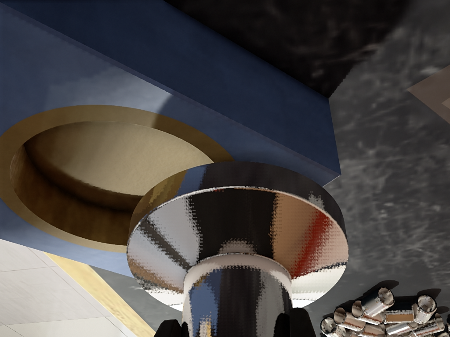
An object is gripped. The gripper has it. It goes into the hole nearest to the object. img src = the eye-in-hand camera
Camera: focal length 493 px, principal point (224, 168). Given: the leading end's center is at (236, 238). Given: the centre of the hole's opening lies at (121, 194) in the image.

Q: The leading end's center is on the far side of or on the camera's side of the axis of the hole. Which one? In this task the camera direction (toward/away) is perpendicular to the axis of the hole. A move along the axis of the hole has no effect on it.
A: camera's side
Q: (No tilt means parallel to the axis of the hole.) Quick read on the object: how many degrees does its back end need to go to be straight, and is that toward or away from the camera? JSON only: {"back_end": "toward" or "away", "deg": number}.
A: {"back_end": "away", "deg": 8.5}
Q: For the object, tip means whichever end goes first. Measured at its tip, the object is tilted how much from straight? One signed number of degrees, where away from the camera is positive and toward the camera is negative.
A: +8.5°
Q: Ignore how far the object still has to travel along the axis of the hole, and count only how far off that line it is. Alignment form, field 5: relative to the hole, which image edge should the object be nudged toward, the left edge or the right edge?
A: Left edge
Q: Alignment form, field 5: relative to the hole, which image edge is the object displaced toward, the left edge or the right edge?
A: Right edge
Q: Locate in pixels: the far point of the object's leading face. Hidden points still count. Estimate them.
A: (223, 296)
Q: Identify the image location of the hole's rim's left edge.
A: (12, 185)
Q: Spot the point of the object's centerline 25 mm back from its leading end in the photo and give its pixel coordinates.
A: (237, 325)
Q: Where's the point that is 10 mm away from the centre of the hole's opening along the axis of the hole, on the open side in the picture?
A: (117, 223)
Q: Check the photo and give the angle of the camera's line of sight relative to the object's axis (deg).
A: 51.6°
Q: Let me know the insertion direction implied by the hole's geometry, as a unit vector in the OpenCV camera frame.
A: [0.01, -0.79, 0.61]
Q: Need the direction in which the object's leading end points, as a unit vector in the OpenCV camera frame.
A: [0.01, -0.69, 0.73]
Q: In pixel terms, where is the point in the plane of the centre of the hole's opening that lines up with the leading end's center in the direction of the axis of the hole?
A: (236, 186)
